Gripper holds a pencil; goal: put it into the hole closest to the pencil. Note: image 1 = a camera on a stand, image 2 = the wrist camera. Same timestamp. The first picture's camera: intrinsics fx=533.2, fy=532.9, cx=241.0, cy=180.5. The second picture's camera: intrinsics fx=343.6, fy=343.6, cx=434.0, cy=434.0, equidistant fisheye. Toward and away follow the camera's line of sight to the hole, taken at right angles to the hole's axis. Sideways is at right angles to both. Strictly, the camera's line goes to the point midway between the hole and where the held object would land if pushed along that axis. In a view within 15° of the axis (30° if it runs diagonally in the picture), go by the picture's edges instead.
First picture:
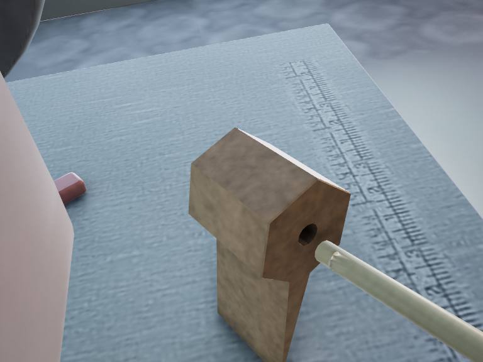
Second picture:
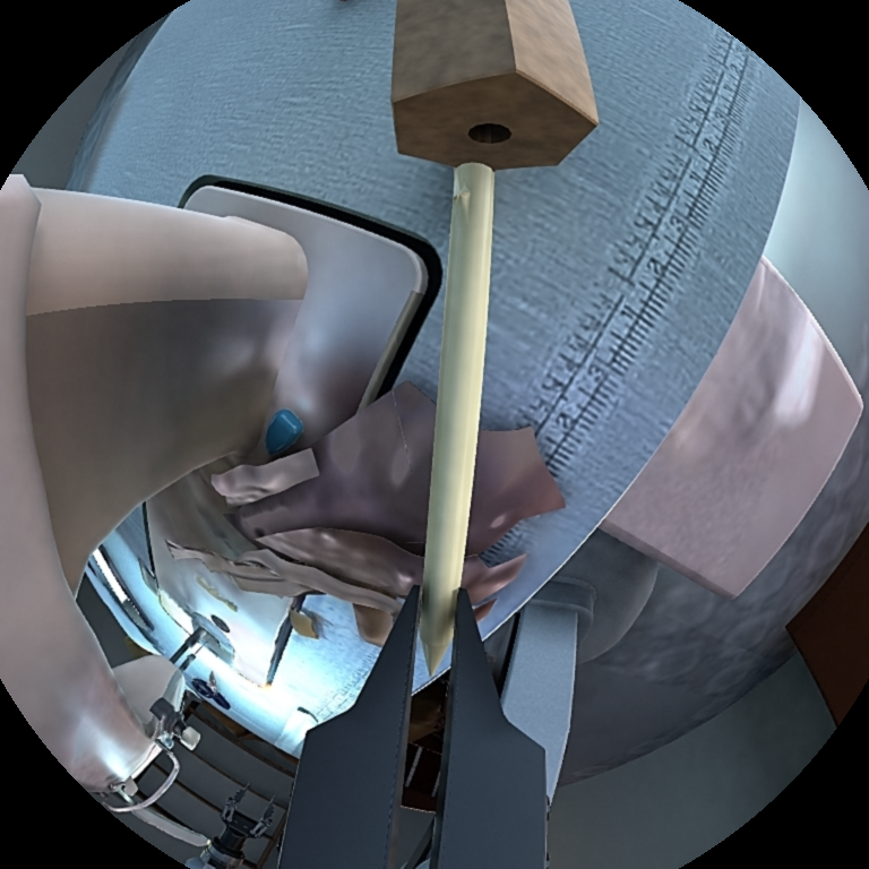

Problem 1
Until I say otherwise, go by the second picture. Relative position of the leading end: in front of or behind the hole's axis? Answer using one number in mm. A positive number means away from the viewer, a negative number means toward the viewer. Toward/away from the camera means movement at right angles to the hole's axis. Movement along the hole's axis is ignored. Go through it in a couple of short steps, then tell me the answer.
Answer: The second picture: leading end at (474, 173), hole at (489, 133)
The first picture: leading end at (323, 251), hole at (307, 234)
Let g be the gap along the axis, d the offset away from the second picture's camera, and s the offset to the right in the second picture
s ≈ -3.4 mm
In the second picture it looks 8.2 mm out along the axis: 0.85 g + 0.52 d + 0.01 s = 8.2
In the first picture it looks 1.3 mm across the axis (down is positive): 0.62 d - 0.79 s = 1.3
Solving: g = 11.1 mm, d = -2.2 mm
Final answer: -2.2
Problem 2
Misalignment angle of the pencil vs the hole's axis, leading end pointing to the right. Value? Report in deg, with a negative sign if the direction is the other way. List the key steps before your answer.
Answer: Leading end at (474, 173)
50 mm back along its center line: (456, 430)
If it were straight, that would be at (474, 421)
The difference has a component of 15.4 px to the left
At about 5.35 px/mm, that's 15.4 / 5.35 = 2.9 mm
Its tail end leans asin(2.9 / 50) = 3° that way, so its leading end points to the right
Final answer: 3
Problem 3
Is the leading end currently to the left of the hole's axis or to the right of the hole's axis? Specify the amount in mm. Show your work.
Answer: Leading end at (474, 173), hole at (489, 133)
Gap along the axis ≈ 11.1 mm
Pushed straight in, it lands at (472, 128)
Its miss has a component of 16.8 px to the left
Scale that way ≈ 4.97 px/mm
Offset = 16.8 / 4.97 = 3.4 mm
Final answer: left, 3.4 mm
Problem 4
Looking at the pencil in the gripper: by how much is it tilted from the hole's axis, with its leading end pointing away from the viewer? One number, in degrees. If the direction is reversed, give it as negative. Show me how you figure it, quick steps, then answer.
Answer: If it were straight, the pencil would be seen about 65° from end-on
It's seen about 55° from end-on
Its tail end leans 65 - 55 = 10° toward the viewer, so its leading end points away from the viewer
Final answer: 10
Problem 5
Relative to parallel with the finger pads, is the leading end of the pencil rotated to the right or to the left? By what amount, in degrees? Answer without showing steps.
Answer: 0°
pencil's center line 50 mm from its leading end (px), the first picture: (453, 331)
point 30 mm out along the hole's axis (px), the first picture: (374, 283)
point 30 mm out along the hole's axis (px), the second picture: (493, 264)
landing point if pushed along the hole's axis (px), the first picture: (300, 234)
